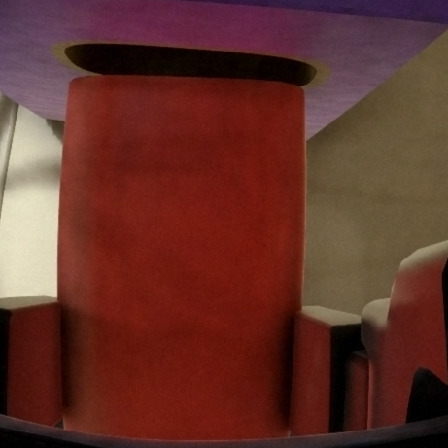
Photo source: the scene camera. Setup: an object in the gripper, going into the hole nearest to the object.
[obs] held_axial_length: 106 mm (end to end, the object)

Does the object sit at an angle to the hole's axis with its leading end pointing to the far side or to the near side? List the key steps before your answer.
Leading end at (186, 91)
50 mm back along its center line: (177, 371)
If it were straight, that would be at (161, 367)
The difference has a component of 2.7 px to the near side
At about 1.82 px/mm, that's 2.7 / 1.82 = 1.5 mm
Its tail end leans asin(1.5 / 50) = 2° that way, so its leading end points to the far side
Answer: Far side
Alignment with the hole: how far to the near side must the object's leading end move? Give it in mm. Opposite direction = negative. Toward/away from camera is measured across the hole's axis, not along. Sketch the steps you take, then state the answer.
Leading end at (186, 91), hole at (189, 68)
Gap along the axis ≈ 3.0 mm
Pushed straight in, it lands at (187, 75)
Its miss has a component of 6.8 px to the far side
Scale that way ≈ 1.58 px/mm
Offset = 6.8 / 1.58 = 4.3 mm
Answer: 4.3
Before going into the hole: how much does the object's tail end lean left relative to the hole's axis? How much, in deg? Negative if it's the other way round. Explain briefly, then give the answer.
Leading end at (186, 91)
50 mm back along its center line: (177, 371)
If it were straight, that would be at (161, 367)
The difference has a component of 16.0 px right
At about 5.84 px/mm, that's 16.0 / 5.84 = 2.7 mm
Its tail end leans asin(2.7 / 50) = 3° that way, so its leading end points left
Answer: -3
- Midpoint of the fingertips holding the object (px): (179, 359)
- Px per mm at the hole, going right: 5.8
